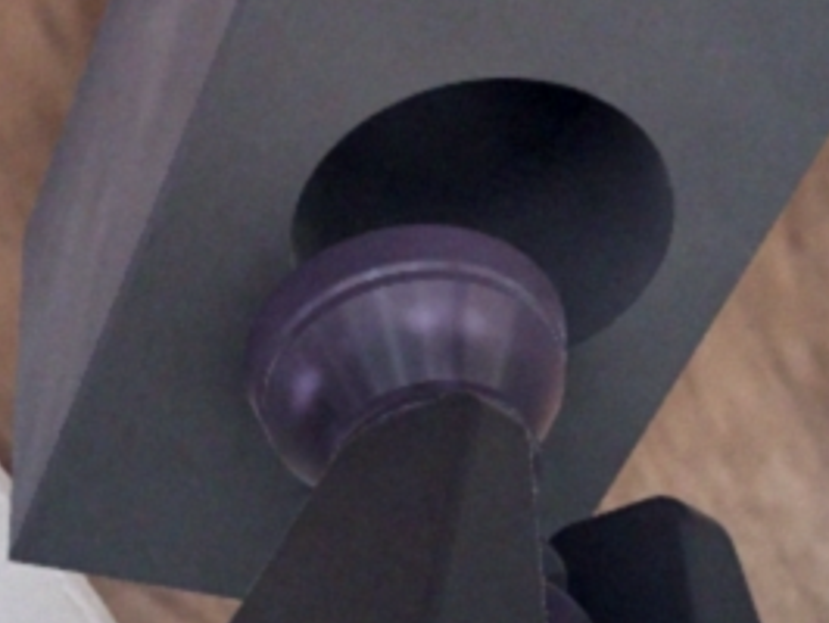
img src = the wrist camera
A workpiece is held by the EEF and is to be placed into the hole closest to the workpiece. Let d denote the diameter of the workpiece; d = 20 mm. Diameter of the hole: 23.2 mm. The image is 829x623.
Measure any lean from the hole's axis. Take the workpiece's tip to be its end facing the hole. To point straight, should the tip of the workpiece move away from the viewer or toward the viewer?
toward

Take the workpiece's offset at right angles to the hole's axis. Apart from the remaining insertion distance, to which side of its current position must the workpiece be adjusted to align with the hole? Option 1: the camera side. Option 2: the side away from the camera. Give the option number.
1

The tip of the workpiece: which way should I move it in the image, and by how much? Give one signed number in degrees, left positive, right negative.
-3°

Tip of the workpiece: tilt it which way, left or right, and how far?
3° to the right

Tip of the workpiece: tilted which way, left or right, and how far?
3° to the left

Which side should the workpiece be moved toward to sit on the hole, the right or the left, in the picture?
right
